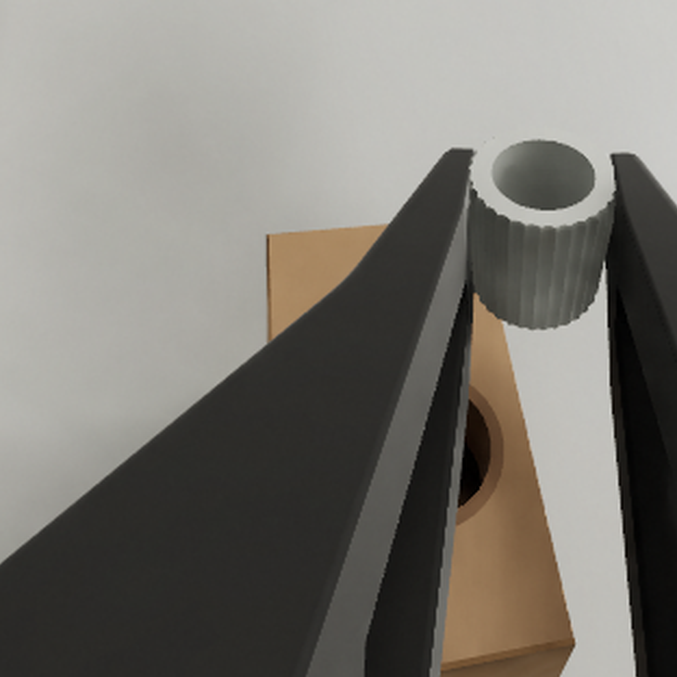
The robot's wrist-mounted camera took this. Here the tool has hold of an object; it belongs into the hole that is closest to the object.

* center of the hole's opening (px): (423, 445)
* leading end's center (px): (534, 283)
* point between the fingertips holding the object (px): (541, 192)
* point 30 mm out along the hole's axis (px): (450, 302)
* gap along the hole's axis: 23.9 mm
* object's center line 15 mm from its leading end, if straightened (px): (557, 198)
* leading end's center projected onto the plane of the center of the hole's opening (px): (505, 393)

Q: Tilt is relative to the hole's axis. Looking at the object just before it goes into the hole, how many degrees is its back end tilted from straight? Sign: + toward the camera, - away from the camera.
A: -8°

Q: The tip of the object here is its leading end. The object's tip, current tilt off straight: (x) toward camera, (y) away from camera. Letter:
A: x

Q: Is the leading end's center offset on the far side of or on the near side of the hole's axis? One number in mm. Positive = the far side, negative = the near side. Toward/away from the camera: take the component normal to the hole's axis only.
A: 9.0

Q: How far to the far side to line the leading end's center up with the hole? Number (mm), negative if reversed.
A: -9.0

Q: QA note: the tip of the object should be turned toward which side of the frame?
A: Left

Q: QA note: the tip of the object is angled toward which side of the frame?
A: Right
